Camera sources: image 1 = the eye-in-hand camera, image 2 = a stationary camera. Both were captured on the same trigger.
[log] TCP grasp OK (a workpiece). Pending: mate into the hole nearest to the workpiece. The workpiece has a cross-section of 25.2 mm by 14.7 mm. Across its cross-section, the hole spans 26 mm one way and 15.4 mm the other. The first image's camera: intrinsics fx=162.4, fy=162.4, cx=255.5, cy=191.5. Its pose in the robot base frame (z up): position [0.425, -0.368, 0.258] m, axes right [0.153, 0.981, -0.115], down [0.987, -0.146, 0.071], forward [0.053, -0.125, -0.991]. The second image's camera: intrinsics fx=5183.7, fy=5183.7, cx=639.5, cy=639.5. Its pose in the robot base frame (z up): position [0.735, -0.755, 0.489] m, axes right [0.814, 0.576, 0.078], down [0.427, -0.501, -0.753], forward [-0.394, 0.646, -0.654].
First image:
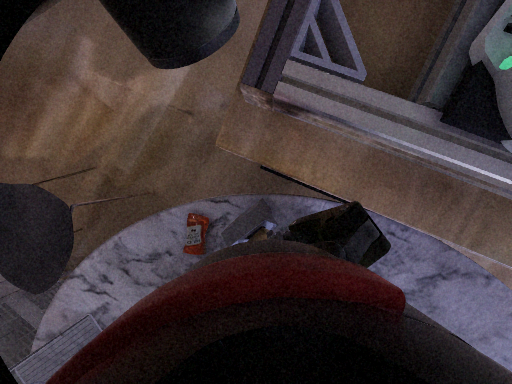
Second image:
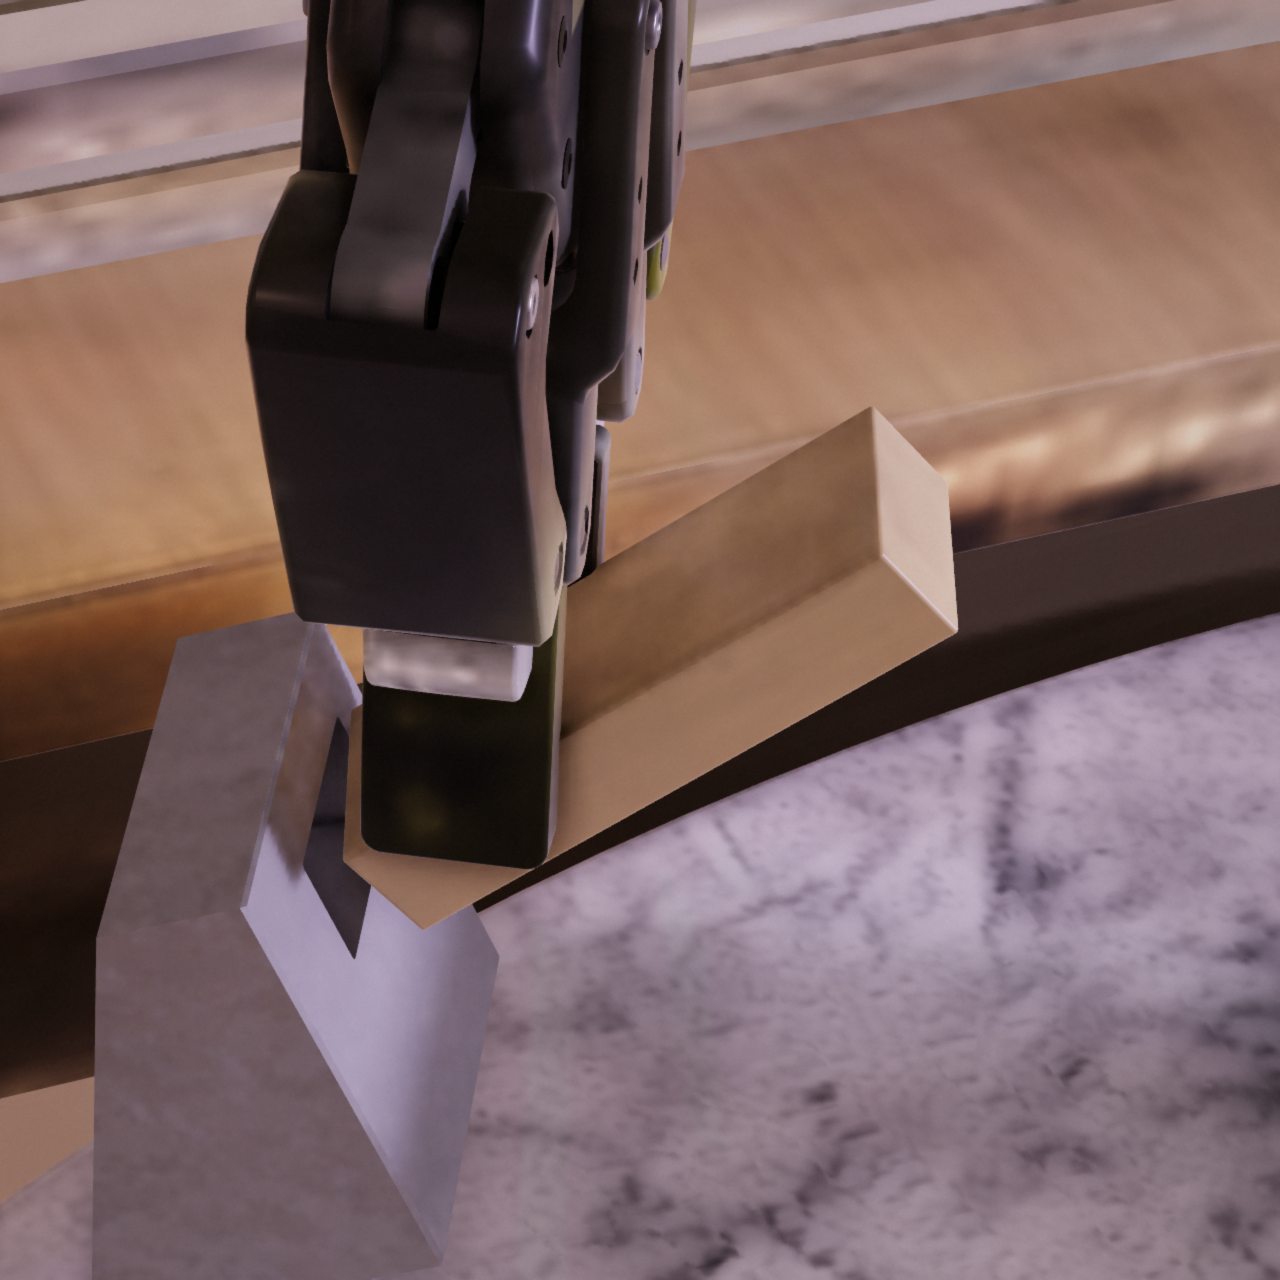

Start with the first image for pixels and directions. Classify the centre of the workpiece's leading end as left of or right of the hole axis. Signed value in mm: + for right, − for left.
2

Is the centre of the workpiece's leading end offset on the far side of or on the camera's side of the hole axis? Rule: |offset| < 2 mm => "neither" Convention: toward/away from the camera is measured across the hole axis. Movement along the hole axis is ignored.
neither

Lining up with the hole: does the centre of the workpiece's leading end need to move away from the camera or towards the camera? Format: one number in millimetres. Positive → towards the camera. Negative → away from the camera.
0

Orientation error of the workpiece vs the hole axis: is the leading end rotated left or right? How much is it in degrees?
right, 1°

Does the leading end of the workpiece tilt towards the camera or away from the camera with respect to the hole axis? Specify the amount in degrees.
away, 17°

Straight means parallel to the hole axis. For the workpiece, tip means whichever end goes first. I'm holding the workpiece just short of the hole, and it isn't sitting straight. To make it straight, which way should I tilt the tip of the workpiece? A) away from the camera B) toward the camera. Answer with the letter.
B

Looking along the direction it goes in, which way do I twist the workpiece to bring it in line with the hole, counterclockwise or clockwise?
Twist it 5° clockwise.

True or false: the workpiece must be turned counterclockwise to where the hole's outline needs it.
False
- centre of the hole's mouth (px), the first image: [254, 233]
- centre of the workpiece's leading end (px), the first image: [258, 235]
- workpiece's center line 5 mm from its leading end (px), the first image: [260, 239]
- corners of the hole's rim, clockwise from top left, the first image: [243, 239], [261, 225], [266, 227], [248, 239]
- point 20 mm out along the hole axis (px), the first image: [264, 248]
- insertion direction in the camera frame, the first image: [-0.50, -0.75, 0.43]
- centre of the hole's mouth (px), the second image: [346, 837]
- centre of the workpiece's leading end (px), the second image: [385, 820]
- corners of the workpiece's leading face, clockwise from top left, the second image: [348, 709], [428, 780], [422, 933], [340, 861]
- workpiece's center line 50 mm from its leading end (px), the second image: [731, 622]
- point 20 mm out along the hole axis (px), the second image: [505, 803]
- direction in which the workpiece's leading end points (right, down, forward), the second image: [-0.79, 0.46, 0.41]
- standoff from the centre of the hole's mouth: 5 mm
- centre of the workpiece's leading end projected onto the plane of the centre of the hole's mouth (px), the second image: [348, 828]
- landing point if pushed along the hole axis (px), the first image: [256, 232]
